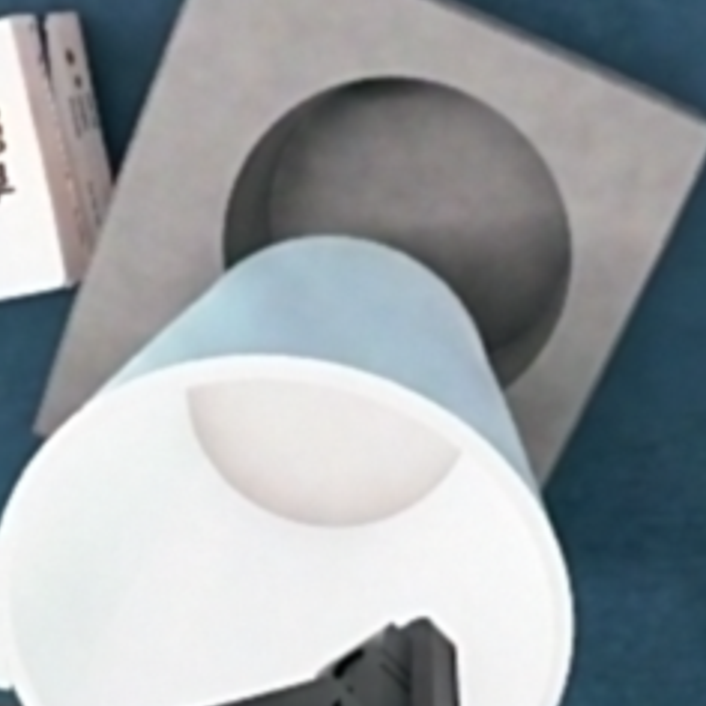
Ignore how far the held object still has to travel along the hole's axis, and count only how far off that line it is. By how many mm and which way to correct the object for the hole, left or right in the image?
12.7 mm right

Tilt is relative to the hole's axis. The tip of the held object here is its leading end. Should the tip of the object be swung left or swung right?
It should be swung right.

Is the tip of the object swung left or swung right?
It's swung left.

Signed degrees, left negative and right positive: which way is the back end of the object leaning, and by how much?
+7°

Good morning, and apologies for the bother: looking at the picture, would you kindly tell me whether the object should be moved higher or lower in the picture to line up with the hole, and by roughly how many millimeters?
Higher, by 28.6 mm
